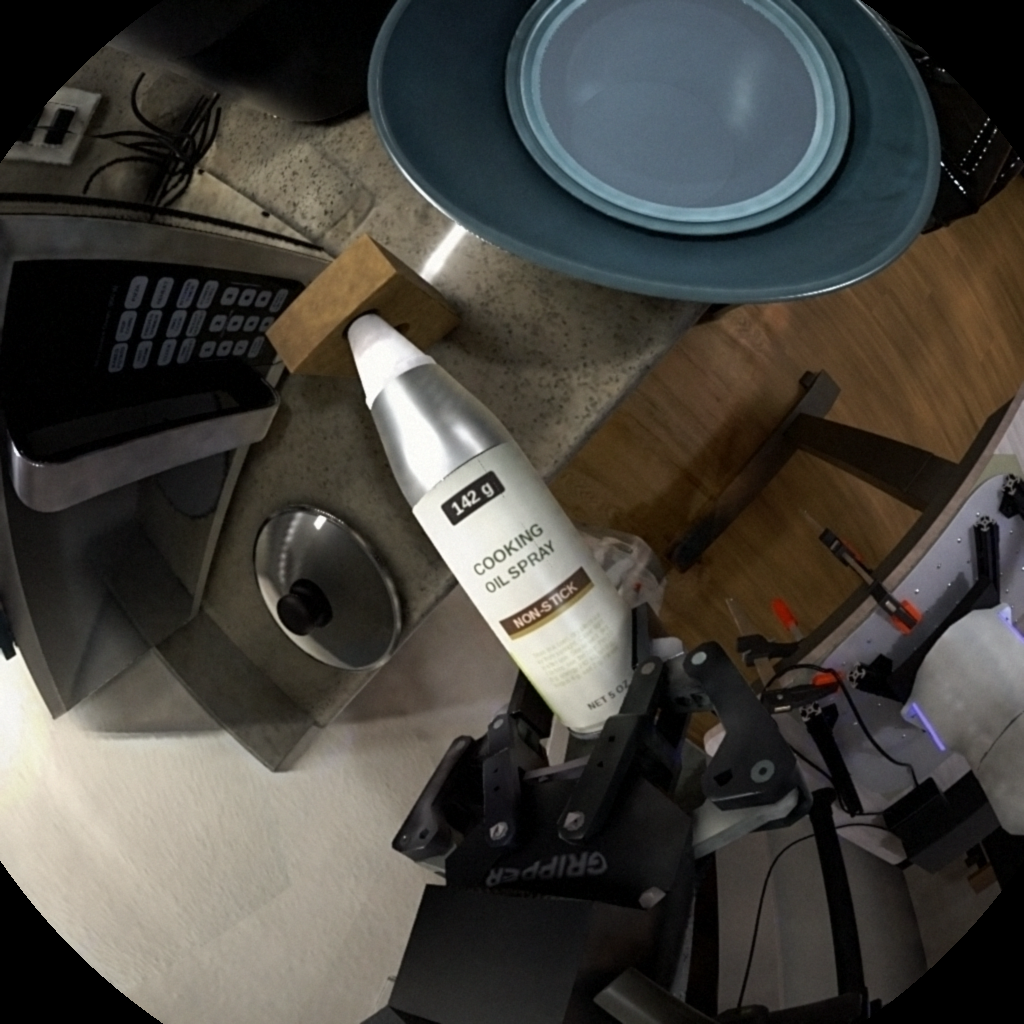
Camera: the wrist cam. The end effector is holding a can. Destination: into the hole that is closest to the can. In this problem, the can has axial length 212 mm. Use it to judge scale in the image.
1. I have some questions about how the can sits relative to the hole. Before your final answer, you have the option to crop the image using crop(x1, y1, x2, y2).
crop(270, 230, 470, 430)
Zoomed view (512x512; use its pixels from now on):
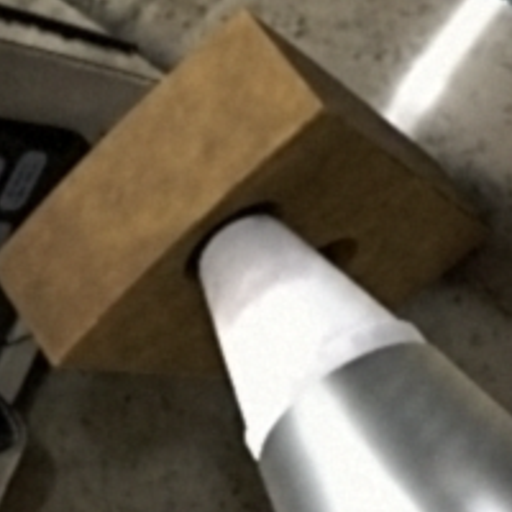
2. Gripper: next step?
Swing the can's tail end 2 degrees right and 9 degrees away from the camera, pivoting on its leading end. Move the can 5.5 mm away from the camera. Then guide it straight in.
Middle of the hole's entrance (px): (233, 242)
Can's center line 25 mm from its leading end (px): (296, 334)
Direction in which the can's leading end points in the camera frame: [-0.56, -0.82, 0.04]
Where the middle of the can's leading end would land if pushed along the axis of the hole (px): (228, 231)
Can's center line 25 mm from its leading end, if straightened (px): (306, 337)
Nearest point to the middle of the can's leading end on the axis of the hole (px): (241, 252)
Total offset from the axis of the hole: 5.5 mm
